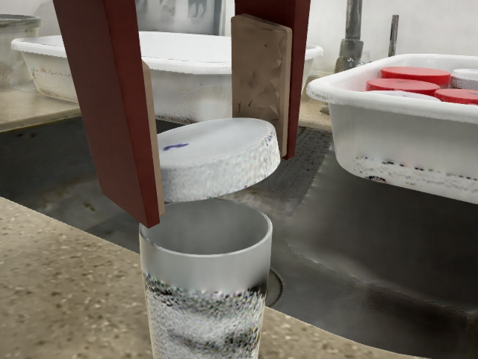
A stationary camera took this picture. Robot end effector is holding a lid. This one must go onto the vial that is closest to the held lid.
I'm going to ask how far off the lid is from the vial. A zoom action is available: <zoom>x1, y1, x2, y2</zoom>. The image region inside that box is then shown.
<zoom>80, 100, 300, 320</zoom>
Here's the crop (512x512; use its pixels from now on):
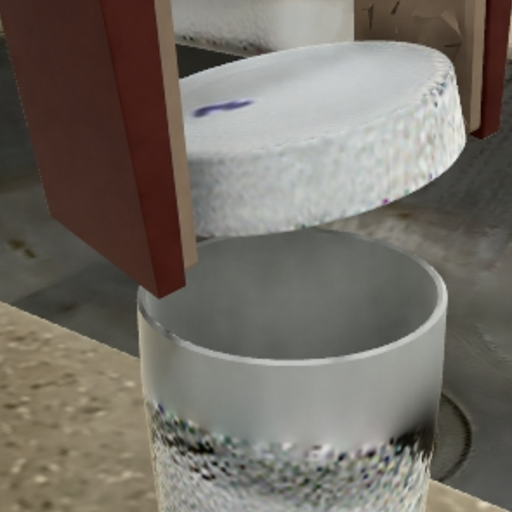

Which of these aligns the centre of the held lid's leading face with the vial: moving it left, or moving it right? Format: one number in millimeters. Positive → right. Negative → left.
-0.3

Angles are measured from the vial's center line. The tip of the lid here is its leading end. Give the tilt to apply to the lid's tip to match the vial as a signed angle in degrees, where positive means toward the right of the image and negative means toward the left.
-12°

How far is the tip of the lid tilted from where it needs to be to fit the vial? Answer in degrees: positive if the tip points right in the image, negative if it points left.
+12°

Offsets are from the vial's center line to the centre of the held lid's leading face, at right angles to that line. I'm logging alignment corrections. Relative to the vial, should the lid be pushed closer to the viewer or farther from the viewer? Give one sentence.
It should be pushed closer to the viewer.

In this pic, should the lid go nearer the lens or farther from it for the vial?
Nearer
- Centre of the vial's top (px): (293, 285)
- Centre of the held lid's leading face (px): (296, 165)
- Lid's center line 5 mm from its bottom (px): (288, 127)
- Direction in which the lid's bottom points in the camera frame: [0.17, 0.92, 0.35]
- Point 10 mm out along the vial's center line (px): (294, 212)
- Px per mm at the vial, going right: 7.9
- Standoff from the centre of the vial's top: 14.6 mm
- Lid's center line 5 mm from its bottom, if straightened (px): (297, 126)
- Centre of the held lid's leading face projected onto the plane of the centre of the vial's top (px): (296, 271)
